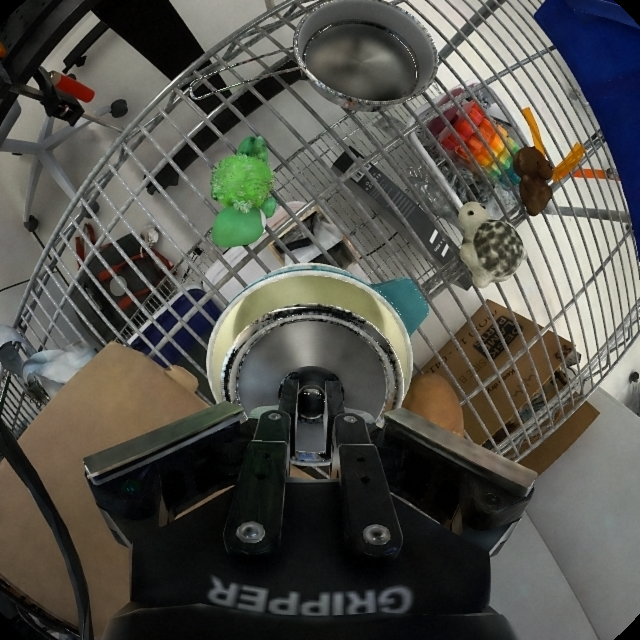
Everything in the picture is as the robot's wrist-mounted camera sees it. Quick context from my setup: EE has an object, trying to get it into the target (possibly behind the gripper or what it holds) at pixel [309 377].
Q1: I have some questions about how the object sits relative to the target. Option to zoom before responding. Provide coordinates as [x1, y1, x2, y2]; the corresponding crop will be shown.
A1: [70, 230, 430, 590]
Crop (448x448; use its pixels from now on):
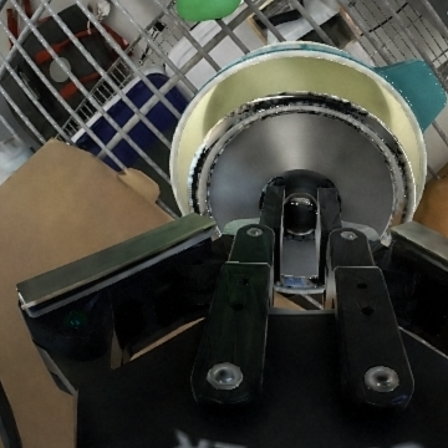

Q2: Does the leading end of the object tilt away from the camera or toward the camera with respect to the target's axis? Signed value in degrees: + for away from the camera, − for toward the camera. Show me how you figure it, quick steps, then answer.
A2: Leading end at (300,202)
10 mm back along its center line: (300,214)
If it were straight, that would be at (301,215)
The difference has a component of 1.7 px toward the camera
At about 1.98 px/mm, that's 1.7 / 1.98 = 0.9 mm
Its rear end leans asin(0.9 / 10) = 5° that way, so its leading end points away from the camera
Final answer: 5

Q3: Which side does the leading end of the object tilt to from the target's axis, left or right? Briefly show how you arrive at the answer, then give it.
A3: Leading end at (300,202)
10 mm back along its center line: (300,214)
If it were straight, that would be at (301,215)
The difference has a component of 1.2 px left
At about 2.45 px/mm, that's 1.2 / 2.45 = 0.5 mm
Its rear end leans asin(0.5 / 10) = 3° that way, so its leading end points right
Final answer: right

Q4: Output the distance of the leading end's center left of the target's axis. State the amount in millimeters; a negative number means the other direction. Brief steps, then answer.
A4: Leading end at (300,202), target at (298,184)
Gap along the axis ≈ 16.2 mm
Pushed straight in, it lands at (300,184)
Its miss has a component of 1.5 px right
Scale that way ≈ 2.12 px/mm
Offset = 1.5 / 2.12 = 0.7 mm
Final answer: -0.7
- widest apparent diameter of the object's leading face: 195 px
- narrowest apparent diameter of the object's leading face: 172 px
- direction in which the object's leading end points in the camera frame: [0.00, -0.24, 0.97]
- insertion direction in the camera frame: [-0.05, -0.33, 0.94]
